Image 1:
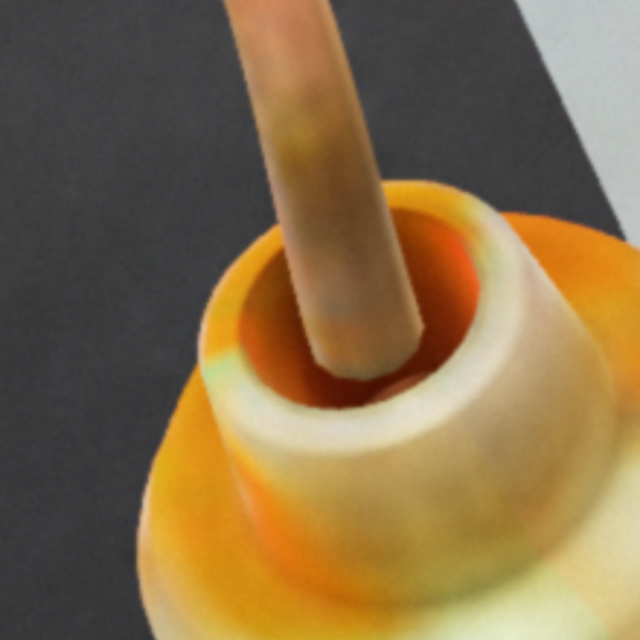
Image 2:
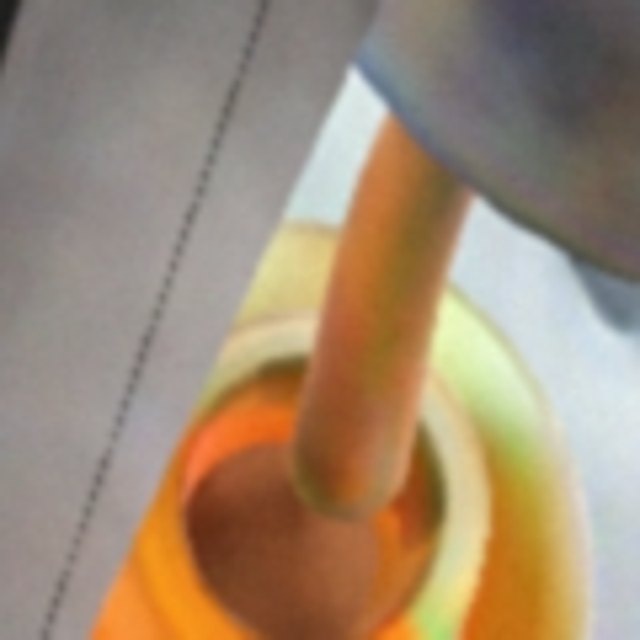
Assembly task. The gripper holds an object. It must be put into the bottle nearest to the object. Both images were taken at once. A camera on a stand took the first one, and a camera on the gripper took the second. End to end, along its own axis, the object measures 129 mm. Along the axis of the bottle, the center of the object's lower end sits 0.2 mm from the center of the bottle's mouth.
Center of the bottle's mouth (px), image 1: (360, 310)
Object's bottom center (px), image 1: (369, 340)
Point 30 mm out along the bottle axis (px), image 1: (204, 8)
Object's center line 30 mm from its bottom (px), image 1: (242, 56)
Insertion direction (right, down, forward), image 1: [0.33, 0.62, 0.71]
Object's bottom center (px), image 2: (344, 462)
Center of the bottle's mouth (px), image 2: (312, 500)
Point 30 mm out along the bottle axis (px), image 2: (400, 377)
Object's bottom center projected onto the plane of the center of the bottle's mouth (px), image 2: (343, 463)
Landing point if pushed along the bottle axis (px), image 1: (370, 342)
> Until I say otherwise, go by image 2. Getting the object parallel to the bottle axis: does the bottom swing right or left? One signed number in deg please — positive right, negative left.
1
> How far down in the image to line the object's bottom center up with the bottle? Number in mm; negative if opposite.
2.0
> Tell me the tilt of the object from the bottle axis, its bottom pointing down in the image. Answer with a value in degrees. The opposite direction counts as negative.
4
